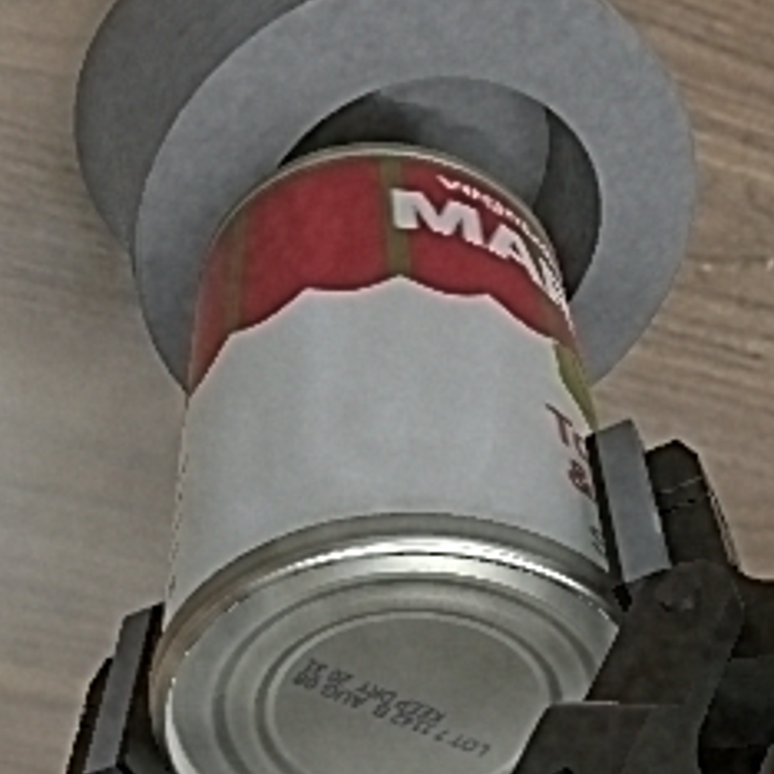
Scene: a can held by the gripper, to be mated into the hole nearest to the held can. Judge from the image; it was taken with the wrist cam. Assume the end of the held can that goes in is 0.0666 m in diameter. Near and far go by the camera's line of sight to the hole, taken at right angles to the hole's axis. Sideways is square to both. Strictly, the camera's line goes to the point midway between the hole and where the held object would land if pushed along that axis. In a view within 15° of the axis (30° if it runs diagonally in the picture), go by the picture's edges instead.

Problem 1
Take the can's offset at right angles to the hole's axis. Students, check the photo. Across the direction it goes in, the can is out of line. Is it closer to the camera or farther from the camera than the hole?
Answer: Farther
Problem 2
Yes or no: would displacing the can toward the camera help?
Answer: Yes
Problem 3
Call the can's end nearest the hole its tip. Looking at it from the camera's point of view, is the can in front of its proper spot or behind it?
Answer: behind
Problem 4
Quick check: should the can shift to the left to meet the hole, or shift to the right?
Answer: It should shift to the right.
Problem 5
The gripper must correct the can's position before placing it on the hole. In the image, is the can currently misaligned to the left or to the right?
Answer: To the left
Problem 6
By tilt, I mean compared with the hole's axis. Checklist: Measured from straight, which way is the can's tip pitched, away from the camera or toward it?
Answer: The tip is pitched 6° away from the camera.
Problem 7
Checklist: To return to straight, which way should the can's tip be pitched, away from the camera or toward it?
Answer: The tip should be pitched 6° toward the camera.
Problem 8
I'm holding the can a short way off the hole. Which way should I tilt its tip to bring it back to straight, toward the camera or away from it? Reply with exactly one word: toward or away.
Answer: toward
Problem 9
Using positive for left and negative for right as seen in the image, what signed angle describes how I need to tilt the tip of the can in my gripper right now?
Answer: 10°
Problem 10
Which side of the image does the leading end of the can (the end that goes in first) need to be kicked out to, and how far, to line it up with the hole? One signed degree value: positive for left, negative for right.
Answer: 10°
